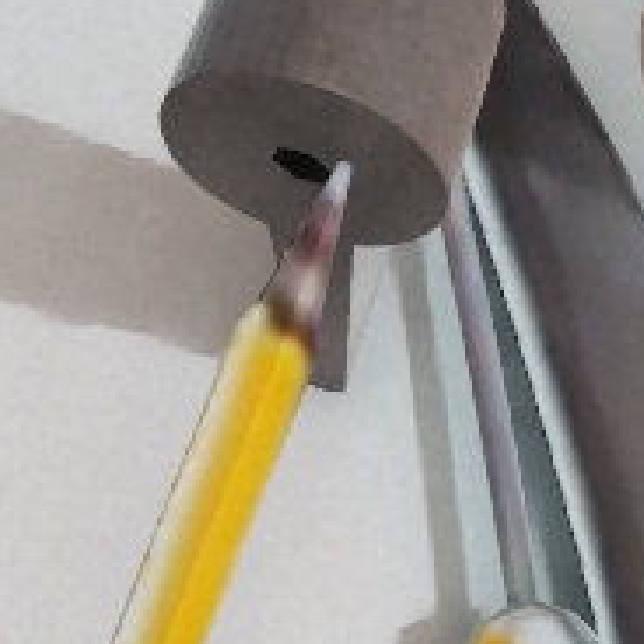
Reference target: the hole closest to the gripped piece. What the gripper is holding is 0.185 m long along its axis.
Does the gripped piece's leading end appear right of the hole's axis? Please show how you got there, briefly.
Leading end at (344, 163), hole at (302, 166)
Gap along the axis ≈ 0.8 mm
Pushed straight in, it lands at (346, 158)
Its miss has a component of 39.4 px right
Scale that way ≈ 7.9 px/mm
Offset = 39.4 / 7.9 = 5.0 mm
=> Yes
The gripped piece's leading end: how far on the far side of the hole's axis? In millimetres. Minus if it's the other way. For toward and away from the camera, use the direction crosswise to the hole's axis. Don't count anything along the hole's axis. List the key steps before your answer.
Leading end at (344, 163), hole at (302, 166)
Gap along the axis ≈ 0.8 mm
Pushed straight in, it lands at (346, 158)
Its miss has a component of 21.6 px toward the camera
Scale that way ≈ 3.9 px/mm
Offset = 21.6 / 3.9 = 5.5 mm
=> -5.5
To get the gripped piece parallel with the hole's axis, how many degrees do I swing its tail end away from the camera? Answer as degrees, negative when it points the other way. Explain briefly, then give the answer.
If it were straight, the gripped piece would be seen about 59° from end-on
It's seen about 65° from end-on
Its tail end leans 65 - 59 = 6° away from the camera, so its leading end points toward the camera
=> -6
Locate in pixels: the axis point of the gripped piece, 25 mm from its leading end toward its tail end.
(278, 337)
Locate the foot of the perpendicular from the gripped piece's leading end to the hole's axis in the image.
(300, 171)
